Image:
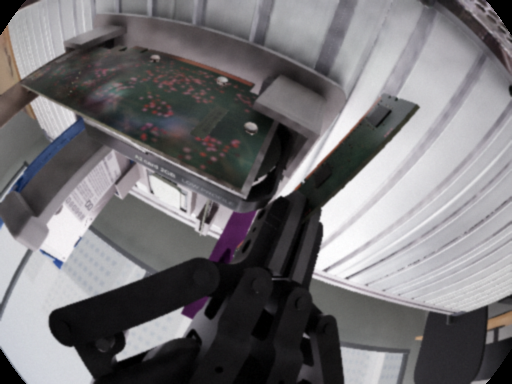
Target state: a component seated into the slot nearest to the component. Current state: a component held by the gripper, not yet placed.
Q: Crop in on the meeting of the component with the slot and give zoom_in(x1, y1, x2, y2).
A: zoom_in(180, 130, 390, 340)
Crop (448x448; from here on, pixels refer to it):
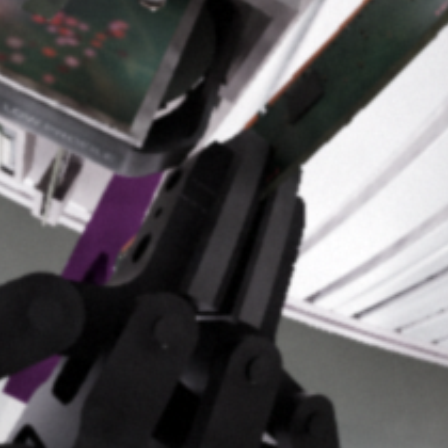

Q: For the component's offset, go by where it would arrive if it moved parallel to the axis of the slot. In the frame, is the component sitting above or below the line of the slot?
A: Below

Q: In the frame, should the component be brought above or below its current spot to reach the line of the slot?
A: Above

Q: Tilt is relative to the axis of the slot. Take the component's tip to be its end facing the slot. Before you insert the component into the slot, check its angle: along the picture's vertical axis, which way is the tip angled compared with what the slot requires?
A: Down
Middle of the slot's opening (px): (87, 292)
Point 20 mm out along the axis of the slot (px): (97, 280)
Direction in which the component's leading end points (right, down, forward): [-0.55, 0.65, 0.53]
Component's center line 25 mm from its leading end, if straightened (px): (128, 268)
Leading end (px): (109, 288)

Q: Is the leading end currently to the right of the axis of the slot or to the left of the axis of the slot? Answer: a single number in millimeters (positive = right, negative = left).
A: 2.9

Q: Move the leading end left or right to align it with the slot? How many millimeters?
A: 2.9 mm left

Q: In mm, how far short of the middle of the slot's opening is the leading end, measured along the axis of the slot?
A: Can't tell exactly from nearly end-on: roughly 12 to 30 mm. A look from the side would help.
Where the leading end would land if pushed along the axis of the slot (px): (94, 302)
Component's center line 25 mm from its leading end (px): (151, 250)
